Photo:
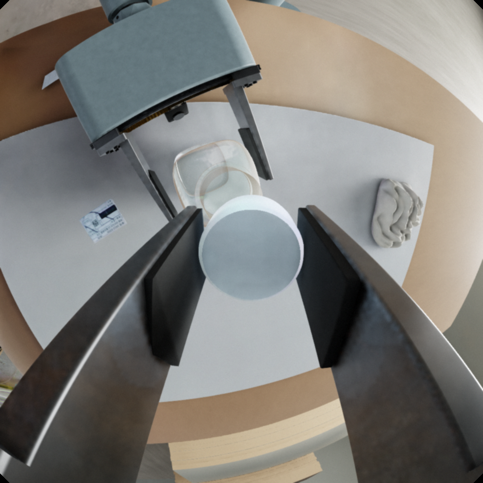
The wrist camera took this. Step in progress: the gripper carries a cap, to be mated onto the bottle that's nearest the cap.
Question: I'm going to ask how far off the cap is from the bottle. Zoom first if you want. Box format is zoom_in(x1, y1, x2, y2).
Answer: zoom_in(150, 110, 350, 310)
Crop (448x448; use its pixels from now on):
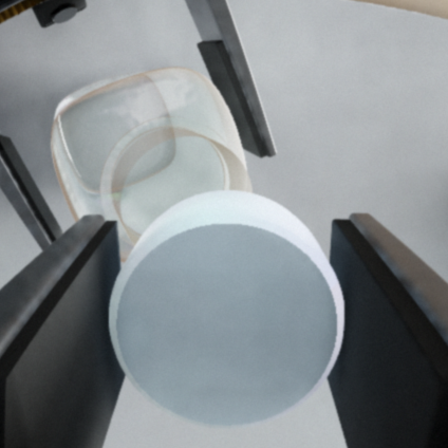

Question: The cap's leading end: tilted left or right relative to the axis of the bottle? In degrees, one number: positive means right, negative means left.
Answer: +18

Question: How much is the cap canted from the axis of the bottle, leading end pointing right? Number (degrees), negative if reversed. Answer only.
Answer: +18

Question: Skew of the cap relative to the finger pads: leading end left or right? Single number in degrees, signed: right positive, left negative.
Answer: 0

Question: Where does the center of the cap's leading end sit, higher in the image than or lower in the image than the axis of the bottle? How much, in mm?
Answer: Lower, 9 mm

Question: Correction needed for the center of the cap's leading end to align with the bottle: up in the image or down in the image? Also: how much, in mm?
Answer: Up, 9 mm

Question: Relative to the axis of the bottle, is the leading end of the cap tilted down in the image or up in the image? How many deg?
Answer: Down, 4 deg

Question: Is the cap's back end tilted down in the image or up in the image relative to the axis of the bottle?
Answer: Up

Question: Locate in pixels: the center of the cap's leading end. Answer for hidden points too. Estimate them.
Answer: (227, 288)

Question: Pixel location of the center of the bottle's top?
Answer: (188, 203)

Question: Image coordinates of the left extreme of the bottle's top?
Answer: (120, 209)

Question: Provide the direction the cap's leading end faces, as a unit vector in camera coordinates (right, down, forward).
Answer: [0.05, -0.35, 0.94]

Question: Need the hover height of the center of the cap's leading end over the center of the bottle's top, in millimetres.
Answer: 32 mm

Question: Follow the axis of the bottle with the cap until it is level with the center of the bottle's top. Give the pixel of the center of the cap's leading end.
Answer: (187, 237)
